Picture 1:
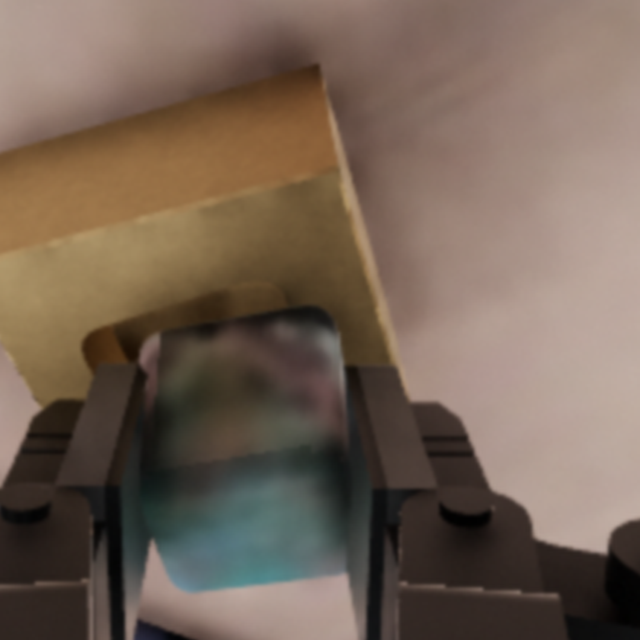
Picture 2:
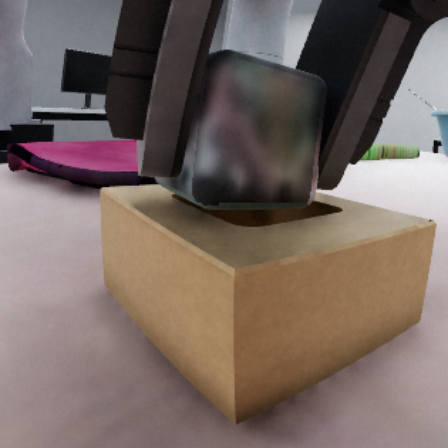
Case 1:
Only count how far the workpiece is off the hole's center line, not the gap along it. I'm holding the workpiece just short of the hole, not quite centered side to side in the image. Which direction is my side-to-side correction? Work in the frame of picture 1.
Leftward.
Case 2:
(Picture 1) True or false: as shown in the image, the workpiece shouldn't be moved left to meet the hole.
False
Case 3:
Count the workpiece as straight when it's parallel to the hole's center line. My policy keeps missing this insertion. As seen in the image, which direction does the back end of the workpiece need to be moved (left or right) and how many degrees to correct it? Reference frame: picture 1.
Right, 4 degrees
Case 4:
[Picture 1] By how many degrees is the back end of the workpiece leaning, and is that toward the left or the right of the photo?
4°, toward the left.
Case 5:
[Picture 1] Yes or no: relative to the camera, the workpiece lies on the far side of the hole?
No
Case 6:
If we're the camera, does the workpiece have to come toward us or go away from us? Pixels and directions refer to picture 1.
away from us
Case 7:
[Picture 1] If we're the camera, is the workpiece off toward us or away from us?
toward us
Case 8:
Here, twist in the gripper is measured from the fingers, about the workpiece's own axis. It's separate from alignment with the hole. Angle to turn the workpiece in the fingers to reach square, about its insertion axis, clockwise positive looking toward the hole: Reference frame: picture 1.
+11°
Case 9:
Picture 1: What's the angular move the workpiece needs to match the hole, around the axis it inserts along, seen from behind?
5 degrees counterclockwise
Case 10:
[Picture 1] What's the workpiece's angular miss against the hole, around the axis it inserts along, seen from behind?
5 degrees clockwise
